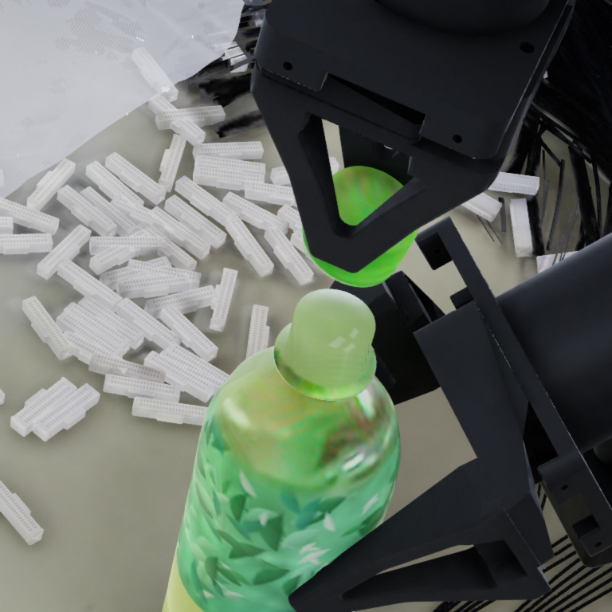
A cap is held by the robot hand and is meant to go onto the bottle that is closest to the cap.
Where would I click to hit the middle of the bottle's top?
(335, 320)

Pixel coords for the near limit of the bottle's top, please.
(326, 350)

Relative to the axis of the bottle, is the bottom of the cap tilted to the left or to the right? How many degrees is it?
left, 13 degrees

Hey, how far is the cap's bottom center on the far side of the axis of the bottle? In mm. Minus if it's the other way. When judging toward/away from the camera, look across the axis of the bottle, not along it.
7

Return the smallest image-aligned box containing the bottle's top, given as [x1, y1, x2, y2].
[295, 288, 375, 352]

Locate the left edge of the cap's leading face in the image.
(301, 223)

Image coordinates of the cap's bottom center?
(348, 245)

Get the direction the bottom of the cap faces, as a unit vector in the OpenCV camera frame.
[-0.38, 0.56, 0.73]

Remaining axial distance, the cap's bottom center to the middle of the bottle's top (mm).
24 mm

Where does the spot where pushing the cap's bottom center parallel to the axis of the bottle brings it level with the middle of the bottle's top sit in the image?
(332, 300)

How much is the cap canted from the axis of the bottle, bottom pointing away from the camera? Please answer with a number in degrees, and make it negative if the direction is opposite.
1

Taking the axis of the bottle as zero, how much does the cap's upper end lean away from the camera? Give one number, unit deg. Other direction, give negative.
-1

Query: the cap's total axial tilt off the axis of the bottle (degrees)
13 degrees
